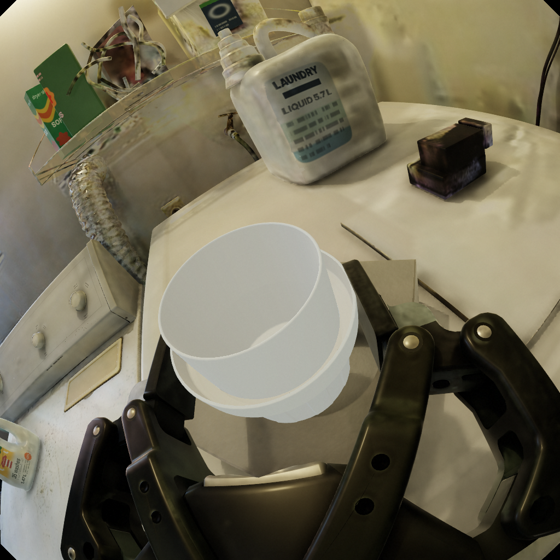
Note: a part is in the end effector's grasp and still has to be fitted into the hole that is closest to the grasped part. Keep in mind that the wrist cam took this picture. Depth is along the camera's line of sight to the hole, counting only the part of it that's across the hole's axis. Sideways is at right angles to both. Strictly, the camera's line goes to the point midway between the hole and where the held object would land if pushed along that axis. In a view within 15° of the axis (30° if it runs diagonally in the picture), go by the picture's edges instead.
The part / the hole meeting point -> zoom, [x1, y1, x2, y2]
[180, 230, 450, 500]
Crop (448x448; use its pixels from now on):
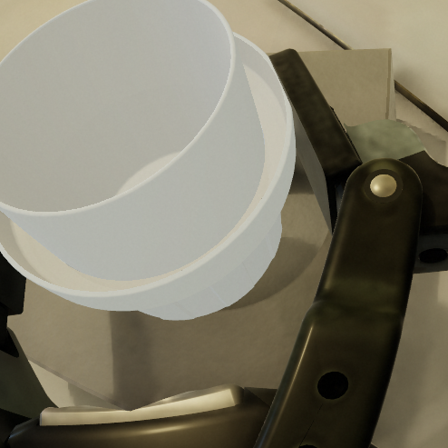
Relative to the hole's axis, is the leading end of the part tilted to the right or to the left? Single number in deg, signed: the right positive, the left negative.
-4
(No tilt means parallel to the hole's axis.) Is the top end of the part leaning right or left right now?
Right
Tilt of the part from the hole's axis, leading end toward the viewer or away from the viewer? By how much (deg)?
away, 4°
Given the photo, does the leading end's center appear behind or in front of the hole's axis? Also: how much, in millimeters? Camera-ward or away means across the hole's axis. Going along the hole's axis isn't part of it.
in front, 1 mm
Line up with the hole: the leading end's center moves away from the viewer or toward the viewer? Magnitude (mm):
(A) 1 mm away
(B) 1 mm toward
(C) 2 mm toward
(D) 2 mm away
A
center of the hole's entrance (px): (225, 205)
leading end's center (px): (185, 227)
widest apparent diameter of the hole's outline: 216 px
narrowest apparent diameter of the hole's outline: 179 px
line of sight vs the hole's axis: 34°
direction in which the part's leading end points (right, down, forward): [0.32, 0.67, 0.67]
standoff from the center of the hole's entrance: 5 mm
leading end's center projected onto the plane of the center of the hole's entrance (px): (191, 234)
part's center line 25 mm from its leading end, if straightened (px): (147, 186)
